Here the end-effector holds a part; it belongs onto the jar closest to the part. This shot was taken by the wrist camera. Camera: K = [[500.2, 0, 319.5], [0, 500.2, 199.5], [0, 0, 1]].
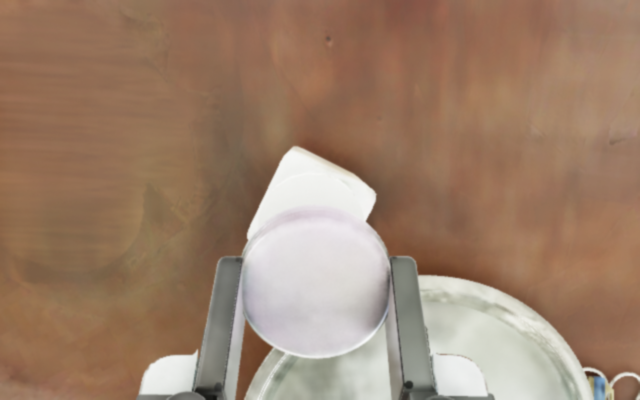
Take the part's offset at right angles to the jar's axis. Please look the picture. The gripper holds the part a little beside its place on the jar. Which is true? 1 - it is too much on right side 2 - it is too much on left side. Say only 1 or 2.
1

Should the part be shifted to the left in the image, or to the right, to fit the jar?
It should be shifted to the left.

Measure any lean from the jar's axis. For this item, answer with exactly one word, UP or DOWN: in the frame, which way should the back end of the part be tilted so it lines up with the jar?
UP

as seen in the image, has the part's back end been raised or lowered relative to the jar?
it's been lowered.

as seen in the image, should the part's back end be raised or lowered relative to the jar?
it should be raised.

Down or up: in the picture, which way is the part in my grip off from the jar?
down

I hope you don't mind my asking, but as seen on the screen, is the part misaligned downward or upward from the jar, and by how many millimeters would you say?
Downward, 8.0 mm
